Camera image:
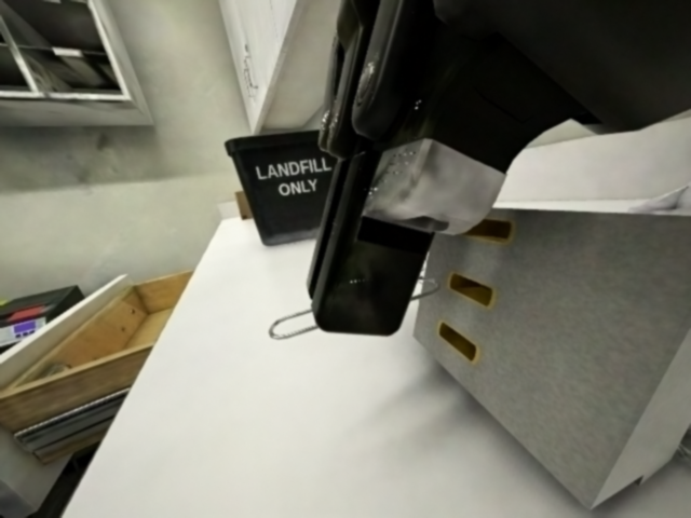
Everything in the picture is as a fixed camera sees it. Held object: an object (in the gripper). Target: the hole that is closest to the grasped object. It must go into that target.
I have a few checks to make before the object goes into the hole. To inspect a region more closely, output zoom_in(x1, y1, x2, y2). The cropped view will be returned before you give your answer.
zoom_in(390, 250, 500, 360)
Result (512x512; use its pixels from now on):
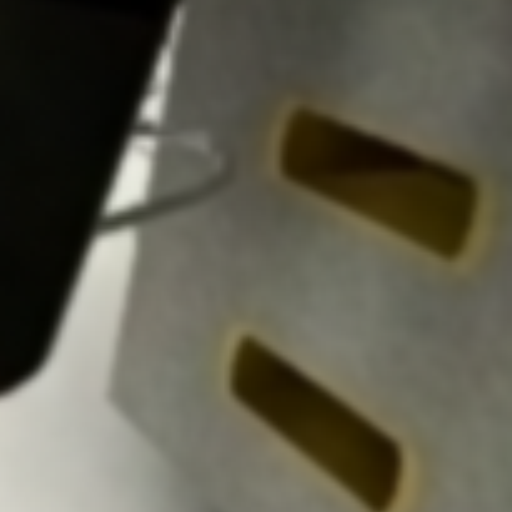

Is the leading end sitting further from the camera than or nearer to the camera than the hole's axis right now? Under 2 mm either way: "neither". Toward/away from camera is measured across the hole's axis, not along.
neither

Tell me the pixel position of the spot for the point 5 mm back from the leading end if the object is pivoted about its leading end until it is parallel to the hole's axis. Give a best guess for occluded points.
x=153, y=143

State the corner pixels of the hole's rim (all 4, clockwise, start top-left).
x=291, y=101, x=484, y=180, x=460, y=266, x=275, y=172

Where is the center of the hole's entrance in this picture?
x=368, y=176

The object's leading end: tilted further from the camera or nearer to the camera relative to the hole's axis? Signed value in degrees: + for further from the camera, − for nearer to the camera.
-7

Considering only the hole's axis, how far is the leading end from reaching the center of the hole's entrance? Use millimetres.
12.9 mm

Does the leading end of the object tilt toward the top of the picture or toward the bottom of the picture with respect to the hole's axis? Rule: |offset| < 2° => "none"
Up

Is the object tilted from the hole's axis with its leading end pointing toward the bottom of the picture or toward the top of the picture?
Up

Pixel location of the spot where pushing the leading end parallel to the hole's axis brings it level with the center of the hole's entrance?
x=369, y=136

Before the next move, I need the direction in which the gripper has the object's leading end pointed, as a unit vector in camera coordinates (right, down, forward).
[0.94, -0.24, 0.23]

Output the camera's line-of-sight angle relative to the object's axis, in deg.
56°

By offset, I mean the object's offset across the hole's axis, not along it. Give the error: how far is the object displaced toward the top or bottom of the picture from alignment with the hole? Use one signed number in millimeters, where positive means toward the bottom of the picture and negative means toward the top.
-2.7 mm

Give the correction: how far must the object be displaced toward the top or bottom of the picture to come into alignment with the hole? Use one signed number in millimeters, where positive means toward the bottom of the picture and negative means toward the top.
+2.7 mm

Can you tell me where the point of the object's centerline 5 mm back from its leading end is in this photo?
x=151, y=162
